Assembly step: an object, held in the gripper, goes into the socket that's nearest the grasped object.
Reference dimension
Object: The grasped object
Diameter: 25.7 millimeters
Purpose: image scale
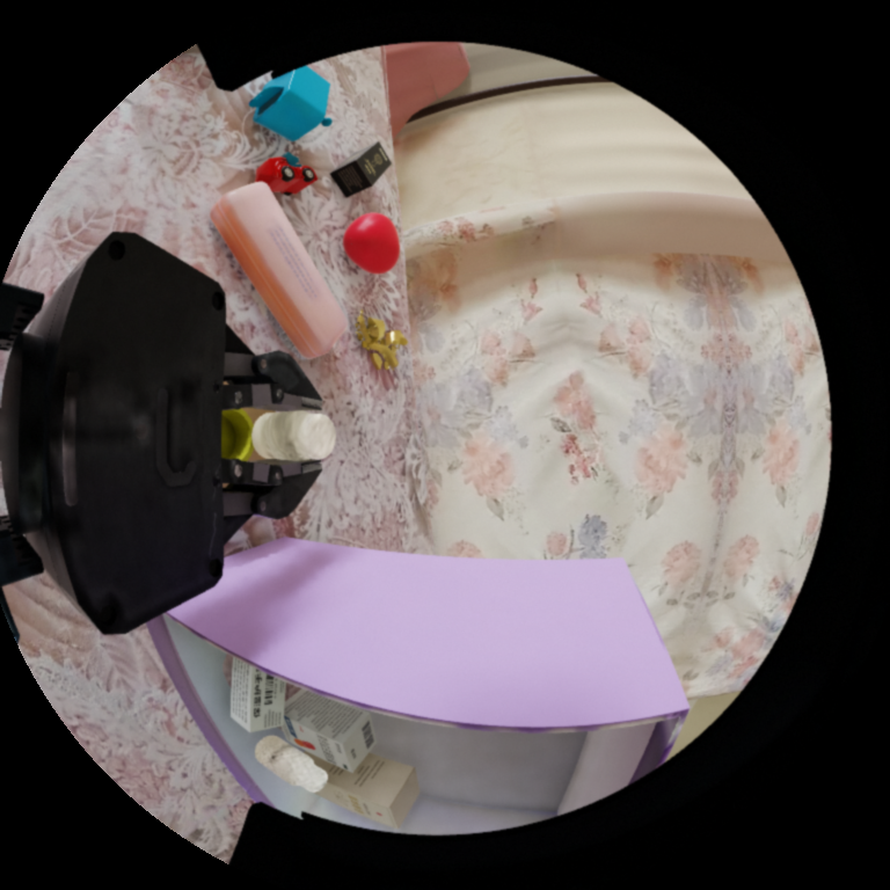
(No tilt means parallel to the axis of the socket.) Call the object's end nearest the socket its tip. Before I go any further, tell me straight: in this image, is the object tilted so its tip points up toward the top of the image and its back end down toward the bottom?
Yes
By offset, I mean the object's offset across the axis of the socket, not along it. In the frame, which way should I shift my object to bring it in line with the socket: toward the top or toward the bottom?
top
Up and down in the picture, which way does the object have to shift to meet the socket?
Up
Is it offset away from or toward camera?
Away
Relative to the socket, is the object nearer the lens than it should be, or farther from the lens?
Farther
